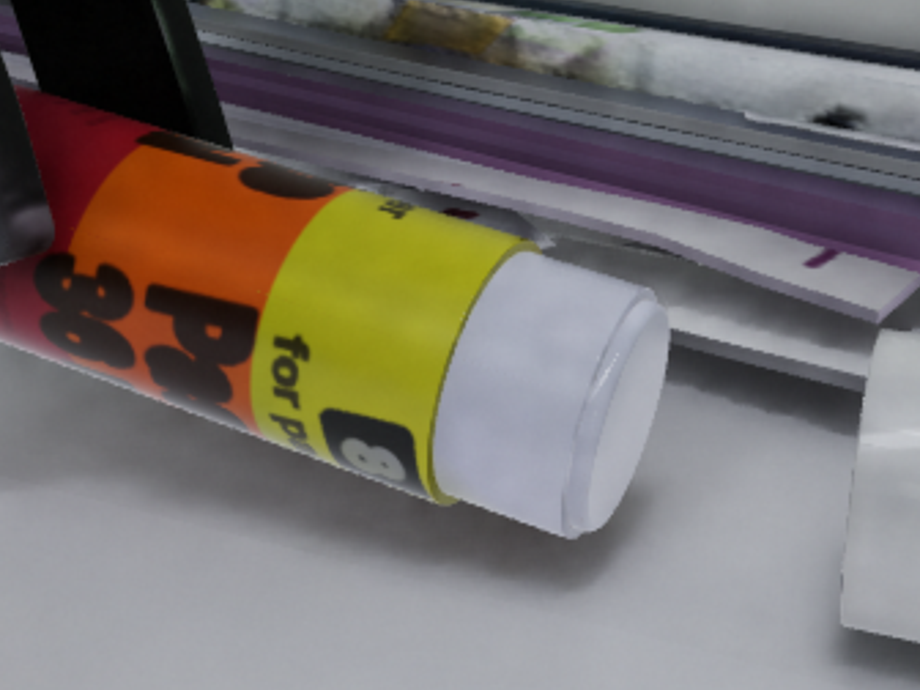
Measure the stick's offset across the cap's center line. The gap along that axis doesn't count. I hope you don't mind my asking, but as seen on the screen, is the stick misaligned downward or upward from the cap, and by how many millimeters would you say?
Upward, 1.5 mm
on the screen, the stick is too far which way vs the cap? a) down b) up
b
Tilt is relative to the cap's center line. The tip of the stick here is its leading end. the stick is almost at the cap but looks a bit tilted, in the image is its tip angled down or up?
its tip is angled down.
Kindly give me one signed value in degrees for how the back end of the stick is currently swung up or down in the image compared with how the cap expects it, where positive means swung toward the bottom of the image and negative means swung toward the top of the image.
-8.5°
